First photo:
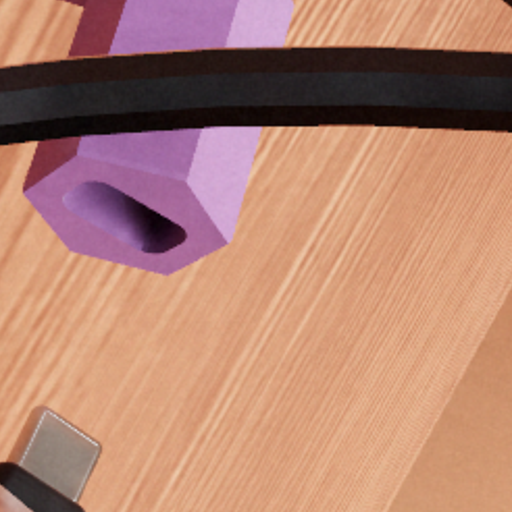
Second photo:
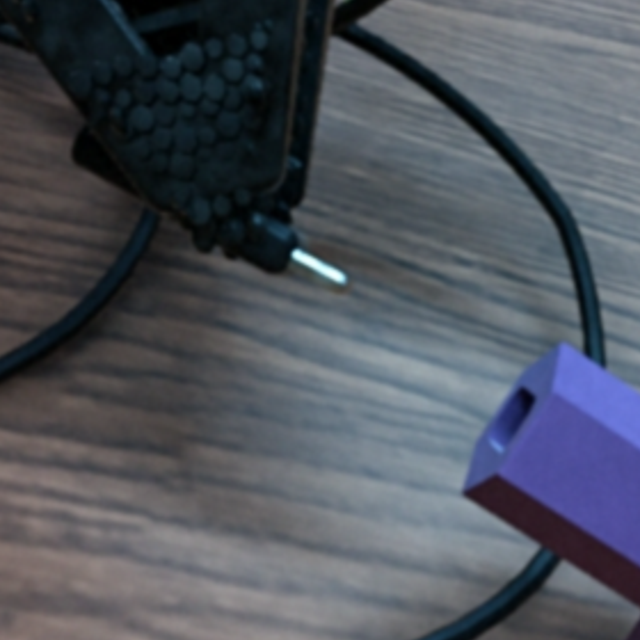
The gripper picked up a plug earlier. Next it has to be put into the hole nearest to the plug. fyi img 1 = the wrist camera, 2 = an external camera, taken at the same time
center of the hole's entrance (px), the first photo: (124,218)
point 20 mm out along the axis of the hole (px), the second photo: (375,329)
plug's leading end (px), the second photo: (348,289)
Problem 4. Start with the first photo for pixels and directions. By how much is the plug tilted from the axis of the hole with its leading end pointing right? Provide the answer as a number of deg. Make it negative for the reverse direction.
+8
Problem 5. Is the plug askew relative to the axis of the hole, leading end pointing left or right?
right
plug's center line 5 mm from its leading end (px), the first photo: (49,467)
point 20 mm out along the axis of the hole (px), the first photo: (74,382)
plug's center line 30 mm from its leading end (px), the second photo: (127,165)
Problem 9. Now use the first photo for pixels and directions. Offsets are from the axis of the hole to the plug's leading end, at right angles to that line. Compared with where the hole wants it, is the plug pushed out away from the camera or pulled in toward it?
Pulled in
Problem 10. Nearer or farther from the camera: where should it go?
farther
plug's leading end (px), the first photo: (70,423)
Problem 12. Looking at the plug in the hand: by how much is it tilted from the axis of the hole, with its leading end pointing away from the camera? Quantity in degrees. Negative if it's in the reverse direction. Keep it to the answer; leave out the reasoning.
-1
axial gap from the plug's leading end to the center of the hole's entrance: 25 mm
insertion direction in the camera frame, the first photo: [0.29, -0.85, 0.43]
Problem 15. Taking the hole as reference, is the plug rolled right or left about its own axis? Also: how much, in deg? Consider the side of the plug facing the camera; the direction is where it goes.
0°
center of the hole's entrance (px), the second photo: (511,417)
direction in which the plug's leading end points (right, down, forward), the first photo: [0.42, -0.81, 0.40]
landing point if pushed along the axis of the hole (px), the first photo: (134,210)
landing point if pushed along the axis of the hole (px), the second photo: (521,402)
